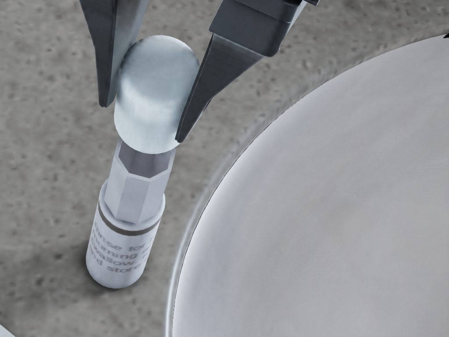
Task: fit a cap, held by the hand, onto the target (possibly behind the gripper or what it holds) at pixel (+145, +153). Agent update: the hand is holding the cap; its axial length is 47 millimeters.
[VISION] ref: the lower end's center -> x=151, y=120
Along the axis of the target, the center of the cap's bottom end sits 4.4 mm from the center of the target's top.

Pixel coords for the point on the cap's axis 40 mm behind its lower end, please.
x=159, y=77

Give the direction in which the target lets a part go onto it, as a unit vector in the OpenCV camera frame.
[-0.17, 0.41, 0.90]

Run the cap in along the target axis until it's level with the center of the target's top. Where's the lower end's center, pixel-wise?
x=150, y=125

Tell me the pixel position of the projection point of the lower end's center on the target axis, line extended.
x=146, y=148

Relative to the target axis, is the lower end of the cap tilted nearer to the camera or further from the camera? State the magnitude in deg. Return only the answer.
Further, 4 degrees

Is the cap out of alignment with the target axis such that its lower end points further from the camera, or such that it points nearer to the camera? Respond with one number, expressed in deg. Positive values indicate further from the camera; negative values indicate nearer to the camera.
+4

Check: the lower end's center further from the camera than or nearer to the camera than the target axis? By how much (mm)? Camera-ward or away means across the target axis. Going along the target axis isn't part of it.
Further, 12 mm

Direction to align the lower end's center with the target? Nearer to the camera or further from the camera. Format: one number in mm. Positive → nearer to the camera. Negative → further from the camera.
+12

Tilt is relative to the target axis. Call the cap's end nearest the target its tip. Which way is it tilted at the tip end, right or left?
right

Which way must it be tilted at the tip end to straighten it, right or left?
left
